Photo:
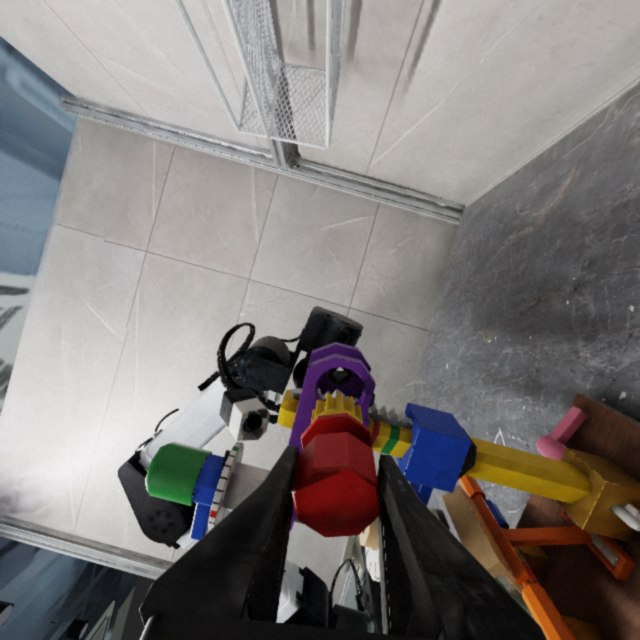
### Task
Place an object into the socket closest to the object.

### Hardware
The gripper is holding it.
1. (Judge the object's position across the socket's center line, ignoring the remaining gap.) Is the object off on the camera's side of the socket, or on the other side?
the other side
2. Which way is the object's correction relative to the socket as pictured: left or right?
Right
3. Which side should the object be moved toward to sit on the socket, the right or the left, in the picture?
right
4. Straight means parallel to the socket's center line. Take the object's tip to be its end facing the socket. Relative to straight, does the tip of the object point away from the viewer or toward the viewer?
toward
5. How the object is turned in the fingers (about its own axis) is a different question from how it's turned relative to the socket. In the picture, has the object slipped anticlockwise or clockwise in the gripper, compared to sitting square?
clockwise
